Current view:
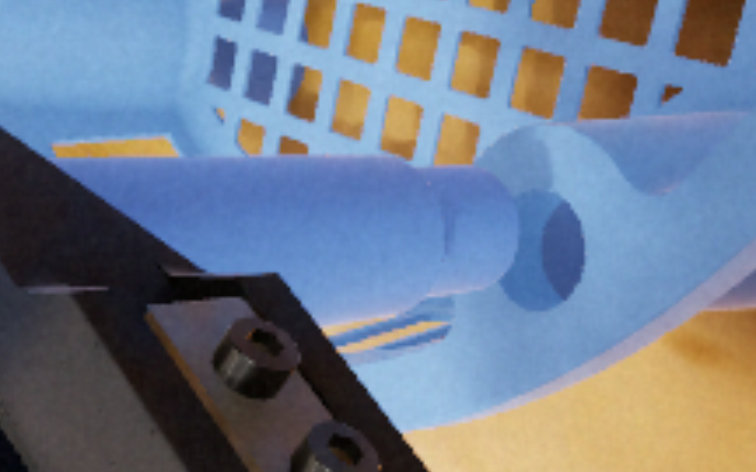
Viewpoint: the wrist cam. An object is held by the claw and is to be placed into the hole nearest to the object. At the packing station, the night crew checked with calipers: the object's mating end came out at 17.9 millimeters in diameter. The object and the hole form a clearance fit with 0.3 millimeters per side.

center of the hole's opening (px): (536, 250)
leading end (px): (471, 227)
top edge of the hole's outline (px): (537, 189)
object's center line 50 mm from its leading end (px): (208, 250)
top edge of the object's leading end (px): (469, 164)
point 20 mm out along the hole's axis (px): (445, 250)
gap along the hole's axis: 16.4 mm
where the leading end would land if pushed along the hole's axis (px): (545, 228)
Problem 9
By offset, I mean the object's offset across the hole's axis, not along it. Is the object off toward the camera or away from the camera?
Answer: toward the camera
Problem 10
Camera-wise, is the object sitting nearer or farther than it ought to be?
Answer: nearer
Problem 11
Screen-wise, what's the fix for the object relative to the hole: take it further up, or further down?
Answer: Take it further down on the screen.
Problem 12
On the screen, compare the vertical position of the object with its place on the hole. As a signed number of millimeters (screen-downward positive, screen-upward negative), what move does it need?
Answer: +3.3 mm
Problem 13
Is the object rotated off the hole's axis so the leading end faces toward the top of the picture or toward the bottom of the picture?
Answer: up
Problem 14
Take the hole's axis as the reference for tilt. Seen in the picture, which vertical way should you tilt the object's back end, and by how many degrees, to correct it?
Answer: Up, 3.5°
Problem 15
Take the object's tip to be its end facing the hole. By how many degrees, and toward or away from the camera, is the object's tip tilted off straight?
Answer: 7.4 degrees, away from the camera.
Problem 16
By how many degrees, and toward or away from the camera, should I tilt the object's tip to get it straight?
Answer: 7.4 degrees, toward the camera.
